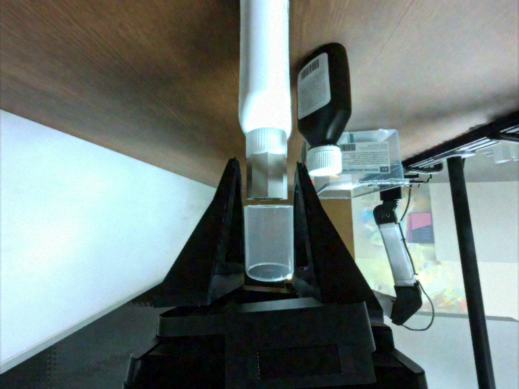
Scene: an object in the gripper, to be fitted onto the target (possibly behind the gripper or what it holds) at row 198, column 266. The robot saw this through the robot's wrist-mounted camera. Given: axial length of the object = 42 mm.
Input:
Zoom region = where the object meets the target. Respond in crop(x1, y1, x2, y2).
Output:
crop(210, 160, 330, 280)
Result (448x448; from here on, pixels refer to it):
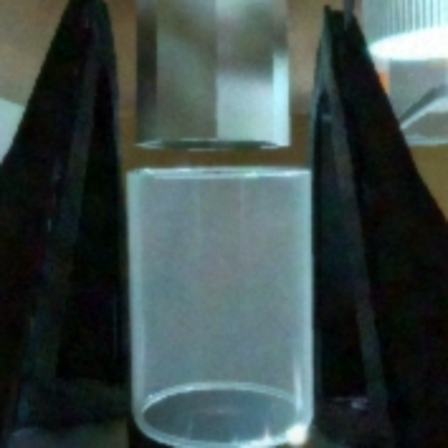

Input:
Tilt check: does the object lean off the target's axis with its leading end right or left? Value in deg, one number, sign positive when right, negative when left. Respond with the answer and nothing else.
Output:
-1

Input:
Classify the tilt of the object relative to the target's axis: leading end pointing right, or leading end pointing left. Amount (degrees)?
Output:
1° left

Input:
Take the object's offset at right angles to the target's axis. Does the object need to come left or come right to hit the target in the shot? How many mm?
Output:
Left, 0.9 mm

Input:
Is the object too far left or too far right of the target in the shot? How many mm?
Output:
Right, 0.9 mm

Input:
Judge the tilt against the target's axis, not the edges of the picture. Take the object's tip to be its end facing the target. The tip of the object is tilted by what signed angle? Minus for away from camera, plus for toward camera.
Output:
+4°

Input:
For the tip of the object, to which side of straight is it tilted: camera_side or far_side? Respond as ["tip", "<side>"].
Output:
["tip", "camera_side"]

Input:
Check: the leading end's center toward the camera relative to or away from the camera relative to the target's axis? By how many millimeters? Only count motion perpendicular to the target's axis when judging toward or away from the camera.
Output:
Hard to tell from this view: somewhere between 12.0 mm toward and 11.0 mm away. I'd look again from closer, or from another side.

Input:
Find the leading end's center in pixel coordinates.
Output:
[218, 169]

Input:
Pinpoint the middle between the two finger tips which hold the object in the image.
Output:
[215, 18]

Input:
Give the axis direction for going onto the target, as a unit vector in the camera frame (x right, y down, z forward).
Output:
[0.00, -1.00, 0.10]

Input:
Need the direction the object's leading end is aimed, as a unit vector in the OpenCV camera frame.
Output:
[-0.02, -1.00, 0.03]

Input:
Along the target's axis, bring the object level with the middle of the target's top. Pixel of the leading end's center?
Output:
[218, 145]

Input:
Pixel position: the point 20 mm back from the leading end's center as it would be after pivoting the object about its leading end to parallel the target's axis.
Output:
[219, 288]

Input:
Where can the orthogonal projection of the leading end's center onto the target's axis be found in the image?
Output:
[212, 169]

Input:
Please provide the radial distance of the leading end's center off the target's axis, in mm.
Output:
2.1
